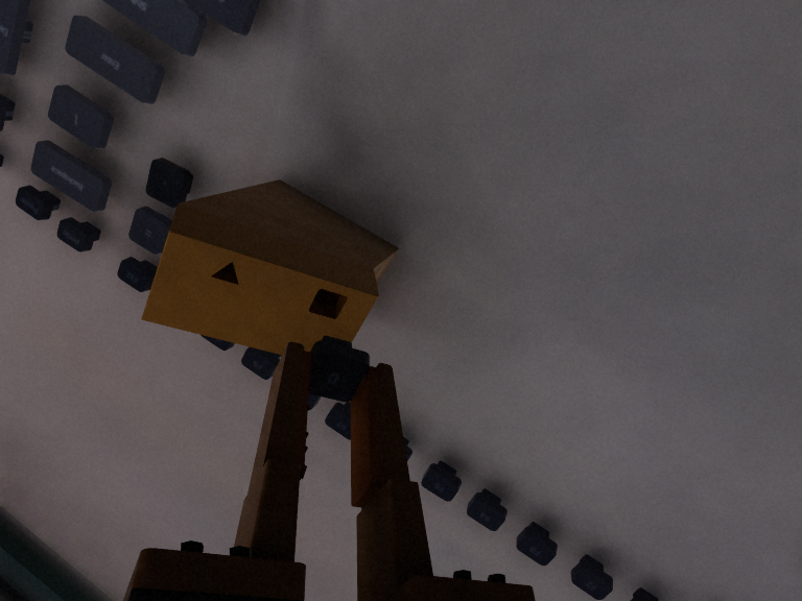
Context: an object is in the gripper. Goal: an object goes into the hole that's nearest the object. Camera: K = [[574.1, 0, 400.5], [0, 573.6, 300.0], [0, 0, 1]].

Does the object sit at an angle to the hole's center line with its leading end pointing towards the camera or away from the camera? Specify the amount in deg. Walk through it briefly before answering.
If it were straight, the object would be seen about 43° from end-on
It's seen about 40° from end-on
Its tail end leans 43 - 40 = 3° towards the camera, so its leading end points away from the camera
Answer: away, 3°
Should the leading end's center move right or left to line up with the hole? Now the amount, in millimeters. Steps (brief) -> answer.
Leading end at [332, 349], hole at [328, 304]
Gap along the axis ≈ 20.3 mm
Pushed straight in, it lands at [329, 305]
Its miss has a component of 0.9 px right
Scale that way ≈ 3.26 px/mm
Offset = 0.9 / 3.26 = 0.3 mm
Answer: left, 0.3 mm
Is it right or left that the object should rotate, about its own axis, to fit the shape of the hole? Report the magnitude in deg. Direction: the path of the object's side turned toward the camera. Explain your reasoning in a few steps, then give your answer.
Across its leading end, its midline runs from [318, 346] to [346, 353]
Matched to the hole, that would run from [318, 345] to [346, 353]
So it's rolled about 1° left
Answer: right, 1°
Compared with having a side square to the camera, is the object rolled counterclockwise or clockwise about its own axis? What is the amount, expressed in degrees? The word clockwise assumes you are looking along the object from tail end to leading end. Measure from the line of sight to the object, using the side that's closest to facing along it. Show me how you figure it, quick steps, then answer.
Across its leading end, its midline runs from [318, 346] to [346, 353]
Square to the camera, that would run from [317, 351] to [348, 348]
So it's rolled about 25° clockwise
Answer: clockwise, 25°
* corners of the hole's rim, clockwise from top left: [319, 288], [348, 297], [336, 319], [307, 311]
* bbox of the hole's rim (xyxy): [307, 288, 348, 319]
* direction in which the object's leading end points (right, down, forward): [-0.14, -0.58, 0.80]
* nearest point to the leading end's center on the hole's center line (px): [331, 348]
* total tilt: 2°
